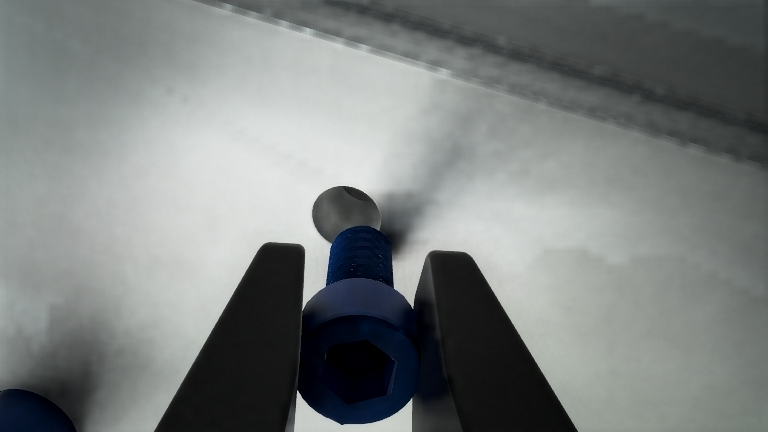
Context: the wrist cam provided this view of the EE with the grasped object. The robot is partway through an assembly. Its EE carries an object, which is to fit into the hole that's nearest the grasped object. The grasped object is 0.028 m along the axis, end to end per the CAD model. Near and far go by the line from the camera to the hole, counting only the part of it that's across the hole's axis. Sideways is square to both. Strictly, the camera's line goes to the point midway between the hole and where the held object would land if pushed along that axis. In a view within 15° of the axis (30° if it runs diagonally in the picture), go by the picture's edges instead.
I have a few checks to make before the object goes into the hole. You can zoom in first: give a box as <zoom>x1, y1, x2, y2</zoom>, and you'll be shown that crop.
<zoom>220, 130, 490, 400</zoom>
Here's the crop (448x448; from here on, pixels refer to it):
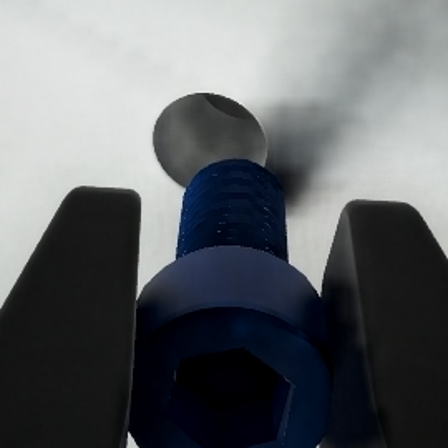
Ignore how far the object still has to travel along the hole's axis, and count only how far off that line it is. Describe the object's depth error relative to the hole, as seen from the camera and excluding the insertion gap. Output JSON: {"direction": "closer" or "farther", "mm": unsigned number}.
{"direction": "farther", "mm": 3.2}
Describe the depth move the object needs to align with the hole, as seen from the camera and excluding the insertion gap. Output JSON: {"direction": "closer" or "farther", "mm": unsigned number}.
{"direction": "closer", "mm": 3.2}
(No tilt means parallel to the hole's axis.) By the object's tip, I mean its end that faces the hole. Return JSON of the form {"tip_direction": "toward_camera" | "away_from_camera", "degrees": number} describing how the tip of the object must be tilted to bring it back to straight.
{"tip_direction": "toward_camera", "degrees": 10.4}
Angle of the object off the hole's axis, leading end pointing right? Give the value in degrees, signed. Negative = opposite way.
-7.8
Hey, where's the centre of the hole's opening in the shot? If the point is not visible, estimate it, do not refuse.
[209, 146]
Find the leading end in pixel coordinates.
[234, 202]
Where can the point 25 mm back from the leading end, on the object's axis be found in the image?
[228, 371]
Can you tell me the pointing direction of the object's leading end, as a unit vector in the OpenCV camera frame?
[-0.02, -0.36, 0.93]
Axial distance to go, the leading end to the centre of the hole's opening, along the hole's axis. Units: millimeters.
1.2 mm
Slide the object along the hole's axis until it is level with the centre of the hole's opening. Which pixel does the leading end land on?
[237, 195]
